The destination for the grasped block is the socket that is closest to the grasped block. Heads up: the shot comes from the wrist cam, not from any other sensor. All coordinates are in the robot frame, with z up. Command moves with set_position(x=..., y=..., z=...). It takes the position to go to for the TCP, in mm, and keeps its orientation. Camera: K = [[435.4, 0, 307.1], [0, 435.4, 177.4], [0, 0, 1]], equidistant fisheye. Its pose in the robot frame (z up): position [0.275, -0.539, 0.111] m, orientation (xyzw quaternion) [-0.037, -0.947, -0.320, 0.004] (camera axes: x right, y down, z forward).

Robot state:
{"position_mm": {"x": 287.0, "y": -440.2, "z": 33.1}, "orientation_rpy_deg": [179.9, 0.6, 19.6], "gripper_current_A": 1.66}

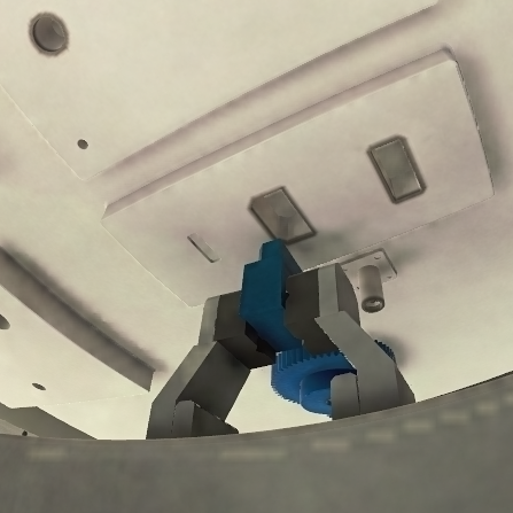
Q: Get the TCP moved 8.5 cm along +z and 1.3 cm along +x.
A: set_position(x=300.0, y=-440.2, z=118.1)
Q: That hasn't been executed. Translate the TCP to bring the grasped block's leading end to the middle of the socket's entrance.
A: set_position(x=285.9, y=-450.8, z=26.6)
